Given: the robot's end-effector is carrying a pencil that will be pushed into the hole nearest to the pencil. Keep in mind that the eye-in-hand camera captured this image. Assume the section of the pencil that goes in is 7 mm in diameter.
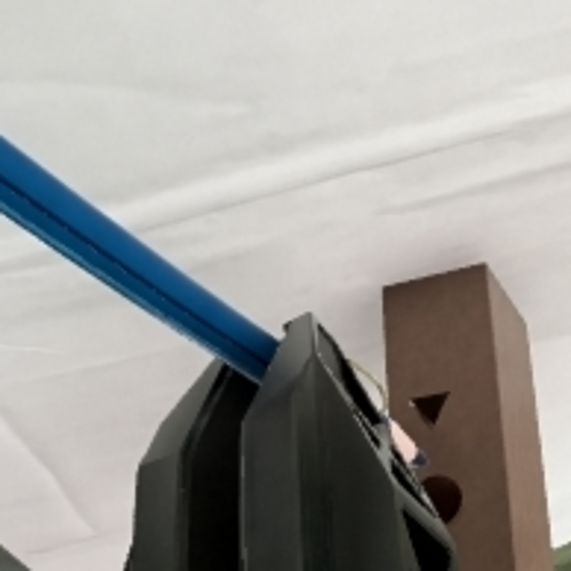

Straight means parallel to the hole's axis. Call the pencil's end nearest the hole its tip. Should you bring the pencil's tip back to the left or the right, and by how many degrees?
The left, 4°
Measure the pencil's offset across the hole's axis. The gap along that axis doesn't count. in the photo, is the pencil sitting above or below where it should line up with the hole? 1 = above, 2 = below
1
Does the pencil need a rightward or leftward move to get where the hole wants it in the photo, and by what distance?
Leftward, 3 mm
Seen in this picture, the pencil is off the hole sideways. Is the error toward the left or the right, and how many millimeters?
Toward the right, 3 mm
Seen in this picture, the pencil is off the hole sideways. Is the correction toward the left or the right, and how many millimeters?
Toward the left, 3 mm
